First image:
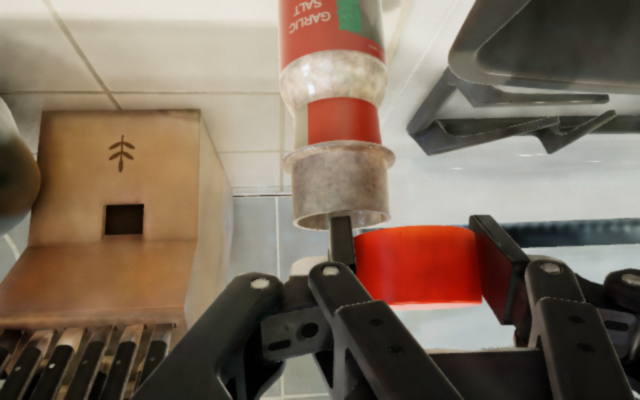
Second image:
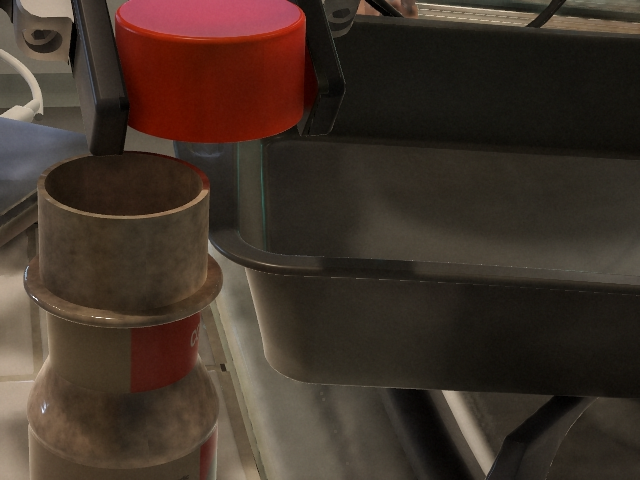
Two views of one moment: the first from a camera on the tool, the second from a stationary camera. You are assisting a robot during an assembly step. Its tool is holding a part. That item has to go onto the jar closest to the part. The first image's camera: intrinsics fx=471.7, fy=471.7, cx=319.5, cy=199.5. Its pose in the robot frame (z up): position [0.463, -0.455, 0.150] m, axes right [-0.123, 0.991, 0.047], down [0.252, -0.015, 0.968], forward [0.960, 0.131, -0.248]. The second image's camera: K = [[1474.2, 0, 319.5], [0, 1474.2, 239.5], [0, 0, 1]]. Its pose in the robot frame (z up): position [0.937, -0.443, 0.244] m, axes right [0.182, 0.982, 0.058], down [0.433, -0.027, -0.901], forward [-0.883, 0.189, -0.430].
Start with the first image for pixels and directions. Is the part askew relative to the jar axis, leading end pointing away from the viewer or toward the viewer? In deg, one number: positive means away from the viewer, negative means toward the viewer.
2
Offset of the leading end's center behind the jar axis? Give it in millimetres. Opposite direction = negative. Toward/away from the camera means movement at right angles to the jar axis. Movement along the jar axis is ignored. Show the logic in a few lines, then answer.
The first image: leading end at (410, 238), jar at (342, 221)
The second image: leading end at (210, 111), jar at (124, 182)
Let g be the gap along the axis, d the offset away from the first image's camera, and s the offset to the right in the first image
s ≈ 24.4 mm
In the first image it looks 7.3 mm out along the axis: 0.98 g + 0.2 d - 0.01 s = 7.3
In the second image it looks 16.6 mm out along the axis: 0.92 g - 0.38 d + 0.12 s = 16.6
Solving: g = 10.1 mm, d = -11.6 mm
=> -11.6
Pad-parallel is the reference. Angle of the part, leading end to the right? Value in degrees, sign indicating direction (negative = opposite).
-1
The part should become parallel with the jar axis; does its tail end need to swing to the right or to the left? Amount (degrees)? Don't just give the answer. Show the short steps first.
Leading end at (410, 238)
20 mm back along its center line: (415, 296)
If it were straight, that would be at (416, 296)
The difference has a component of 1.0 px to the left
At about 3.01 px/mm, that's 1.0 / 3.01 = 0.3 mm
Its tail end leans asin(0.3 / 20) = 1° that way, so its leading end points to the right
=> right, 1 degree
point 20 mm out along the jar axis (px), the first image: (345, 274)
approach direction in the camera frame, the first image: [-0.05, -0.97, 0.25]
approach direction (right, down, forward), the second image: [-0.06, 0.90, 0.43]
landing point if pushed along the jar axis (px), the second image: (209, 152)
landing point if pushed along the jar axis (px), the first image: (408, 210)
